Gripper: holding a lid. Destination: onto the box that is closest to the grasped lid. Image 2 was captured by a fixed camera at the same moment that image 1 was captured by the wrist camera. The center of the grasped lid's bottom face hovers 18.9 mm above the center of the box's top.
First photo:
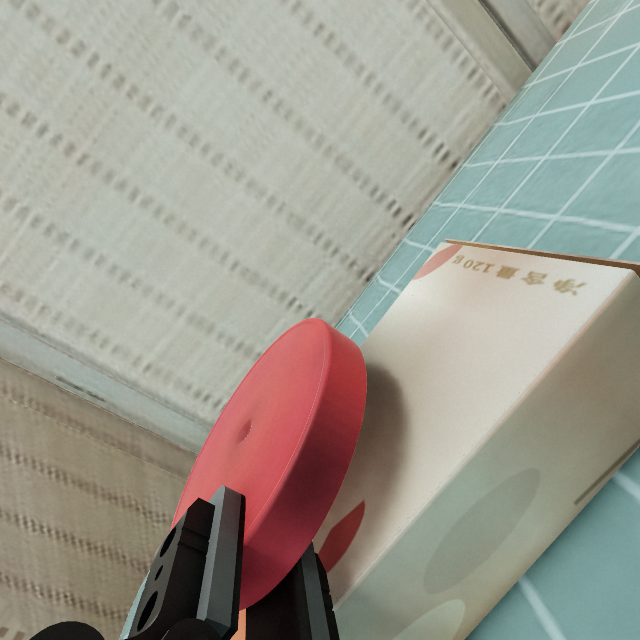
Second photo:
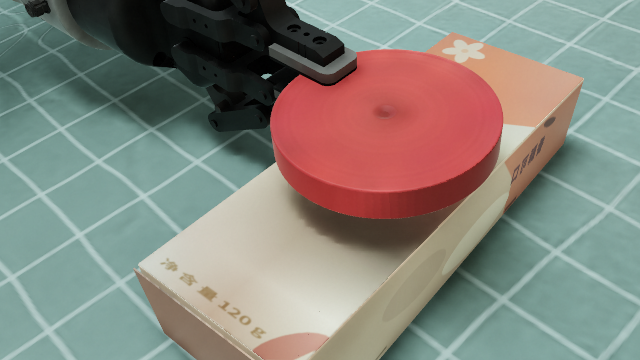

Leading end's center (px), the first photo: (278, 449)
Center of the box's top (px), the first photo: (312, 485)
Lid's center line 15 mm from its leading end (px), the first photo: (243, 431)
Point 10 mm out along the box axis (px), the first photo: (291, 474)
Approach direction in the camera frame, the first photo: [0.77, 0.54, 0.33]
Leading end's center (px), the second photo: (385, 139)
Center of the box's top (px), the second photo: (387, 163)
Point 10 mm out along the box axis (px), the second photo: (387, 146)
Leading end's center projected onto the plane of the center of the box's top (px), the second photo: (386, 171)
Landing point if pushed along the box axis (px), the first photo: (318, 471)
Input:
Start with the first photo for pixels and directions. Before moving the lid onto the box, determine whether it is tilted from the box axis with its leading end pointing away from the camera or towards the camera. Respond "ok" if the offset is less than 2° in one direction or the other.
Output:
ok
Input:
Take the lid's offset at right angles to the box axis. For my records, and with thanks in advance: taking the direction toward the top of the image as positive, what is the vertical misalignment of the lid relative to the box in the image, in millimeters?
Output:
+5.4 mm
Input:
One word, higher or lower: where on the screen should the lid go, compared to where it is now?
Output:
lower
